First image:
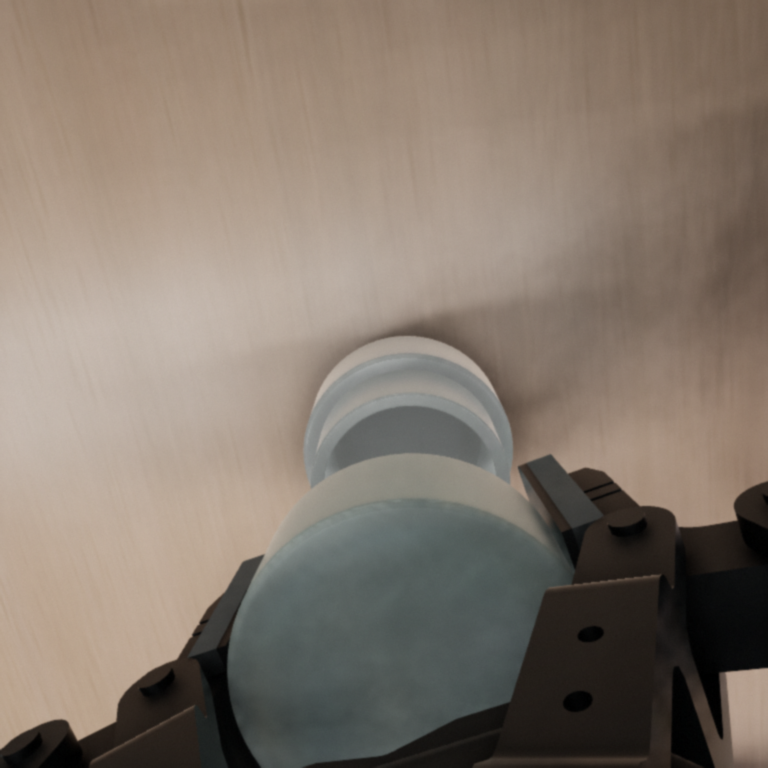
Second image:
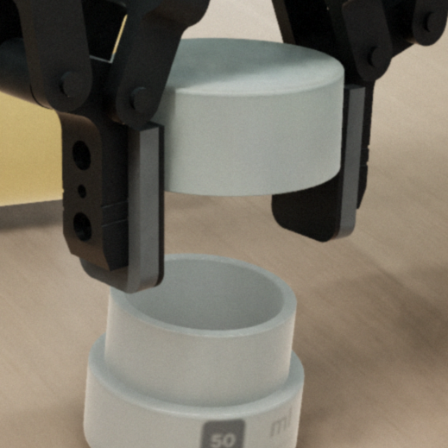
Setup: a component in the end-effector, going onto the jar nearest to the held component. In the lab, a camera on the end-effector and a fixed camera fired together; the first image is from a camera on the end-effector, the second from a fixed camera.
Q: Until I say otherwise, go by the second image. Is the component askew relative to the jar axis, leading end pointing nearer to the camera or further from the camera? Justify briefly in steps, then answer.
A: If it were straight, the component would be seen about 68° from end-on
It's seen about 74° from end-on
Its tail end leans 74 - 68 = 6° further from the camera, so its leading end points nearer to the camera
=> nearer

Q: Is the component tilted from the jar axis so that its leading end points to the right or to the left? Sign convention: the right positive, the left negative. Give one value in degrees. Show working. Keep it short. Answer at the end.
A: Leading end at (222, 162)
20 mm back along its center line: (224, 76)
If it were straight, that would be at (230, 78)
The difference has a component of 6.1 px to the left
At about 4.5 px/mm, that's 6.1 / 4.5 = 1.4 mm
Its tail end leans asin(1.4 / 20) = 4° that way, so its leading end points to the right
=> 4

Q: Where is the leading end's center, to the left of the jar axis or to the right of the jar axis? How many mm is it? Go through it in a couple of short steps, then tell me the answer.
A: Leading end at (222, 162), jar at (203, 292)
Gap along the axis ≈ 35.0 mm
Pushed straight on, it lands at (208, 301)
Its miss has a component of 5.8 px to the right
Scale that way ≈ 4.28 px/mm
Offset = 5.8 / 4.28 = 1.4 mm
=> 1.4 mm right

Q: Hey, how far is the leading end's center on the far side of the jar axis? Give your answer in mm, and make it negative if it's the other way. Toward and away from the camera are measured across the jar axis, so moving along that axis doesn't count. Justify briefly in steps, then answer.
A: The second image: leading end at (222, 162), jar at (203, 292)
The first image: leading end at (413, 601), jar at (410, 488)
Let g be the gap along the axis, d the offset away from the second image's camera, and s the offset to the right in the second image
s ≈ 1.4 mm
In the second image it looks 29.5 mm out along the axis: 0.9 g + 0.43 d = 29.5
In the first image it looks 19.4 mm out along the axis: 0.43 g - 0.81 d + 0.4 s = 19.4
Solving: g = 35.0 mm, d = -4.7 mm
=> -4.7
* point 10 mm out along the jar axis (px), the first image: (411, 509)
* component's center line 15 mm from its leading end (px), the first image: (413, 650)
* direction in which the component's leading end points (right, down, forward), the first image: [0.03, -0.18, 0.98]
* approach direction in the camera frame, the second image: [-0.09, 0.93, 0.36]
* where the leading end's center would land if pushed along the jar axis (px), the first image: (407, 508)

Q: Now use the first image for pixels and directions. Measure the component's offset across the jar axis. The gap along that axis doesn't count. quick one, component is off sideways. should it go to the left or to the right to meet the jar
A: to the right

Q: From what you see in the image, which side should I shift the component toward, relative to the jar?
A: The right
